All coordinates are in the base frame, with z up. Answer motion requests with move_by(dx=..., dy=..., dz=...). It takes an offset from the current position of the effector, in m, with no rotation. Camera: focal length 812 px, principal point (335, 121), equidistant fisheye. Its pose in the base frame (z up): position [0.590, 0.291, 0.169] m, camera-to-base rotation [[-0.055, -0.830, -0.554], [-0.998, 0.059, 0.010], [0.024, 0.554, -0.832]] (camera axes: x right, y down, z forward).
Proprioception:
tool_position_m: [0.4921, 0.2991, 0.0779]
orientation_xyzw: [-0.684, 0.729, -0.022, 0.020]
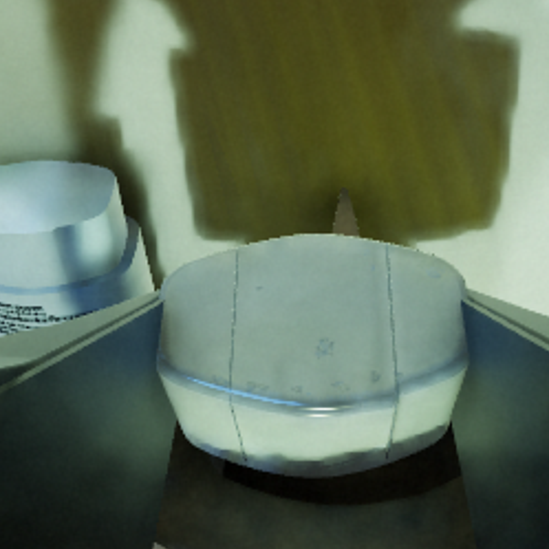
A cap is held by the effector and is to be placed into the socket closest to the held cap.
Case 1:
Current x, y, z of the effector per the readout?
[0.4921, 0.2991, 0.0779]
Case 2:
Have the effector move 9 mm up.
move_by(dx=0.0000, dy=0.0000, dz=0.0090)
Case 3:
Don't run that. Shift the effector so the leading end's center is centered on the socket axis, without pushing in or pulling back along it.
move_by(dx=-0.0002, dy=-0.0054, dz=0.0036)
